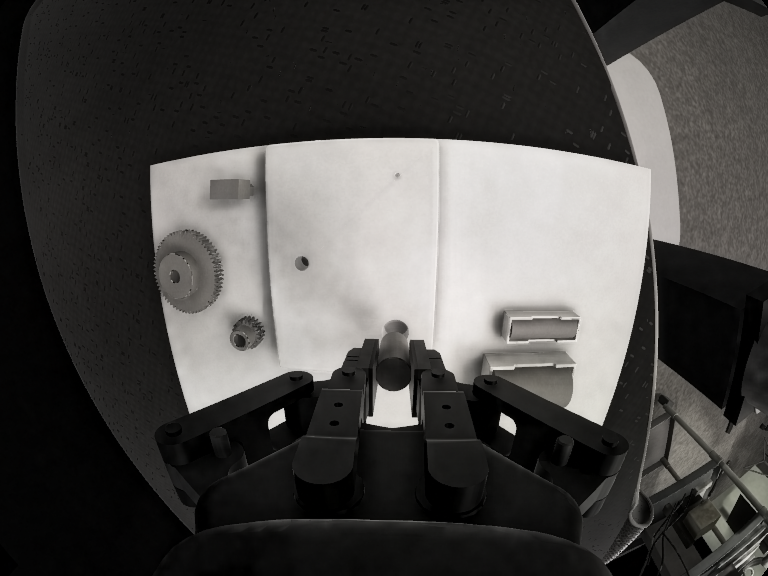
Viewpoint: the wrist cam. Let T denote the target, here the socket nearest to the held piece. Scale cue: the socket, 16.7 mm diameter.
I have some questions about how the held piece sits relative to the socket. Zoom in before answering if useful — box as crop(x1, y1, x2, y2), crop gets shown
crop(330, 290, 480, 440)
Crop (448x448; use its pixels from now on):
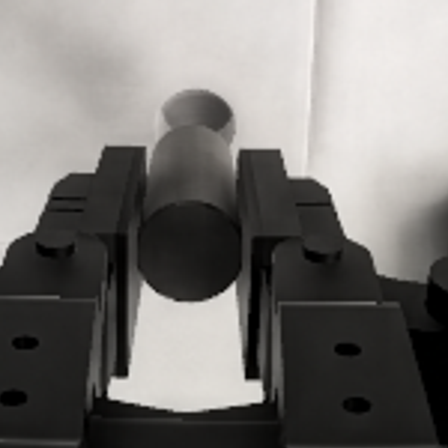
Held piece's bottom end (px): [191, 164]
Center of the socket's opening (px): [195, 126]
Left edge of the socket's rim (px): [155, 123]
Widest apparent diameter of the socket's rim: 79 px
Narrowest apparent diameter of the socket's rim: 72 px
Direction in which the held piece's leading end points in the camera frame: [0.04, -0.09, 0.99]
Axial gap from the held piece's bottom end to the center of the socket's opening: 19.3 mm
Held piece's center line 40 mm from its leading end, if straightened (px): [182, 271]
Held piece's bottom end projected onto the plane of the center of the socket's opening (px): [195, 125]
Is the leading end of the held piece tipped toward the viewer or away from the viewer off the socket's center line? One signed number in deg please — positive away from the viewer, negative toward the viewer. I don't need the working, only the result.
10
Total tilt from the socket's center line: 10 deg
